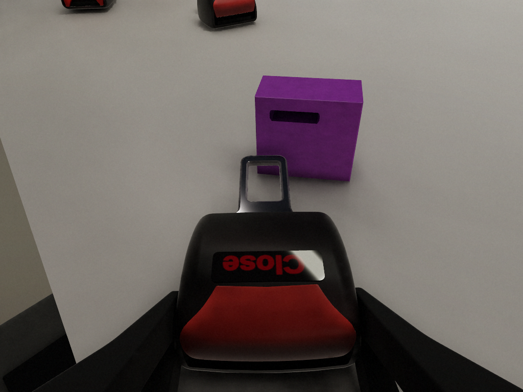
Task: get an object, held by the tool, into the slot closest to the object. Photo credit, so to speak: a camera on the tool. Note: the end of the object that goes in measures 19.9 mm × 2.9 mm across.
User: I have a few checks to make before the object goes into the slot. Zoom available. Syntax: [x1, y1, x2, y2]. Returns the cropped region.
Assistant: [120, 50, 390, 320]
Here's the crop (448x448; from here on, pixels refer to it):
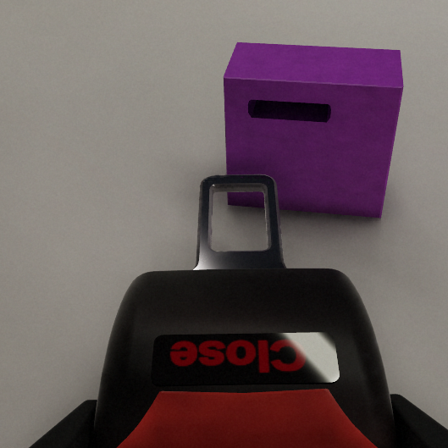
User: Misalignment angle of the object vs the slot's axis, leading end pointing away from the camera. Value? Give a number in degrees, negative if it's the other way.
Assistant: -2
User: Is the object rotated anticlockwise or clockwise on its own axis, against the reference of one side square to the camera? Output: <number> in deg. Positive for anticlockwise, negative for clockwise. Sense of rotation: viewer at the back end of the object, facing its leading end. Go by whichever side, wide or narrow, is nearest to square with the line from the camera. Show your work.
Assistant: Across its leading end, its midline runs from (204,178) to (271,177)
Square to the camera, that would run from (204,178) to (271,176)
So it's rolled about 1° clockwise
So: -1
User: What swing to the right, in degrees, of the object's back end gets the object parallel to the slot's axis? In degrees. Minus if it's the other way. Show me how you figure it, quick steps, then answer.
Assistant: Leading end at (238,177)
50 mm back along its center line: (241,330)
If it were straight, that would be at (198,317)
The difference has a component of 44.6 px to the right
At about 4.92 px/mm, that's 44.6 / 4.92 = 9.1 mm
Its back end leans asin(9.1 / 50) = 10° that way, so its leading end points to the left
So: -10
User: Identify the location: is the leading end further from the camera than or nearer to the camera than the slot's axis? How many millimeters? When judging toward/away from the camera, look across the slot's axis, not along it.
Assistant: 12.3 mm further
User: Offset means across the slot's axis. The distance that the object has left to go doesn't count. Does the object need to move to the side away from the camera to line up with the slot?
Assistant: No
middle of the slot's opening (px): (289,111)
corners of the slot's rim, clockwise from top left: (247,99), (331,104), (329,122), (248,117)
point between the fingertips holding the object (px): (243,423)
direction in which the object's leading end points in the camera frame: [-0.01, -0.70, 0.71]
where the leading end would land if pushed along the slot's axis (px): (248,141)
